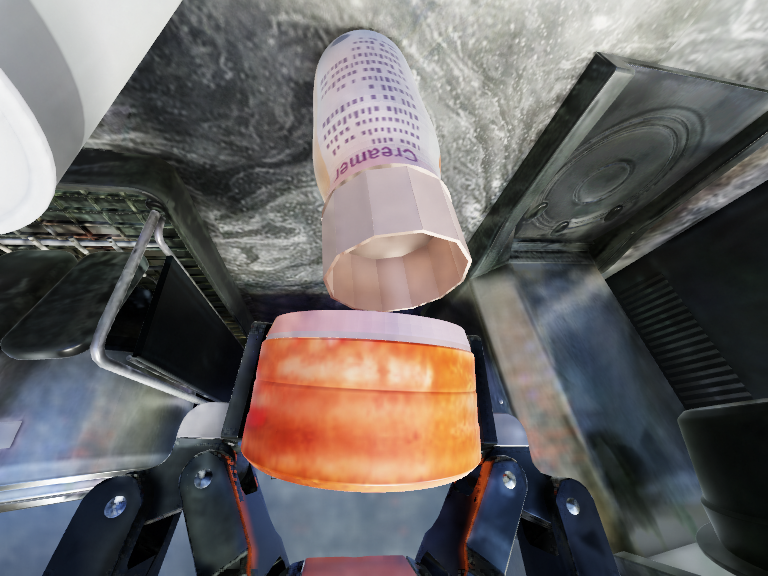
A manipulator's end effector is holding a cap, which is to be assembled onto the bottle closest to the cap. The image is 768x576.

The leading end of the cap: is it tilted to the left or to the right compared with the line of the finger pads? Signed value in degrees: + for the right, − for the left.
0
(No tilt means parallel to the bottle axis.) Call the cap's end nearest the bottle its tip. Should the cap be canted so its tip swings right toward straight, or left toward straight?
Left
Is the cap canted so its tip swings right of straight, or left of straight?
Right
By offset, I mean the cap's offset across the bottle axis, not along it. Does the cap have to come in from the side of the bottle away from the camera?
No
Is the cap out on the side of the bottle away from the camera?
No
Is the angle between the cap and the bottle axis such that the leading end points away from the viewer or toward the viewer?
Toward
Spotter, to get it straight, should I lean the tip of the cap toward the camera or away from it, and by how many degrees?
Away from the camera, 13°
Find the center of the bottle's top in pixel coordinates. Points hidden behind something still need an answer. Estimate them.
(397, 280)
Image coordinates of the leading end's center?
(370, 329)
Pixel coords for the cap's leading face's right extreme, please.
(463, 334)
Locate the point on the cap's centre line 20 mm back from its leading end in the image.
(366, 388)
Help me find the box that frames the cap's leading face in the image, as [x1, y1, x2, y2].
[274, 309, 465, 340]
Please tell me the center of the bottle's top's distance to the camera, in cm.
12.3 cm
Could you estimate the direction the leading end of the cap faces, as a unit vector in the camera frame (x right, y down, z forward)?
[0.05, -0.96, 0.29]
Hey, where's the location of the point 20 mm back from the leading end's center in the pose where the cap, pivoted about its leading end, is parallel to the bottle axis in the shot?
(376, 386)
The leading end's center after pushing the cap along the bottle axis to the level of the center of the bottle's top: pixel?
(364, 271)
